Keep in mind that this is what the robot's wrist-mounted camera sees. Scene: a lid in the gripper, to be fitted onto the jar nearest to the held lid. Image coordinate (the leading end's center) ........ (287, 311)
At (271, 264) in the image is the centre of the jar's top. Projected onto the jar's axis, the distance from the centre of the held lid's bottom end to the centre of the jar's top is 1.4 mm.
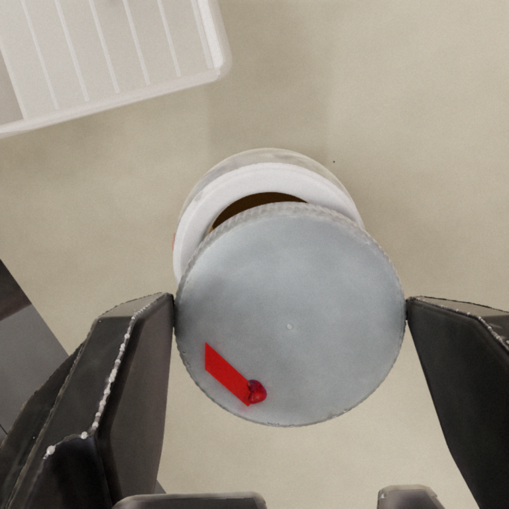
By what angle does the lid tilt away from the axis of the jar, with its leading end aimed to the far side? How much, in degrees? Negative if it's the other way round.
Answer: -0.8
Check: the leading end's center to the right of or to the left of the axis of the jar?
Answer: Right
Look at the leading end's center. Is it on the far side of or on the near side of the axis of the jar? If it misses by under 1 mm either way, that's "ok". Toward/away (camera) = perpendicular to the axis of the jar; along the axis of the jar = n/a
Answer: Far side
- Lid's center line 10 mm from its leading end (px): (290, 327)
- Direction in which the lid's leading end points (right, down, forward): [0.01, -0.22, 0.97]
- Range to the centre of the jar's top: 11.3 cm
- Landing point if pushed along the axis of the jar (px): (287, 309)
